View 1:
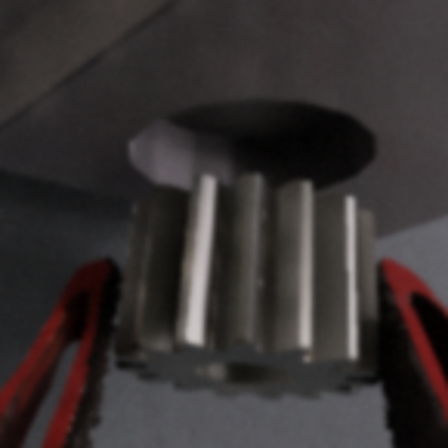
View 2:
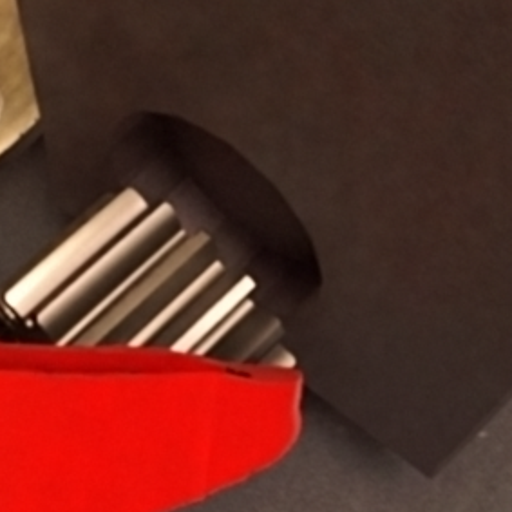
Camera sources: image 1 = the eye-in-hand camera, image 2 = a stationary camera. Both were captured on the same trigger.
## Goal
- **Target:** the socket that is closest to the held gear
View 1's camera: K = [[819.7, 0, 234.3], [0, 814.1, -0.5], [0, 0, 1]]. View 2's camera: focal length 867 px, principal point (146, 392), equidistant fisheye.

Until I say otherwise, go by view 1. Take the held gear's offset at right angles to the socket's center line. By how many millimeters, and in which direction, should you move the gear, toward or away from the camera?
7 mm toward the camera
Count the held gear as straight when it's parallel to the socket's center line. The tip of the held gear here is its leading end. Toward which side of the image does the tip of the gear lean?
Right
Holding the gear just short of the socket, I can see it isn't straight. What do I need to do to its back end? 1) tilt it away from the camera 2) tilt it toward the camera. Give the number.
1
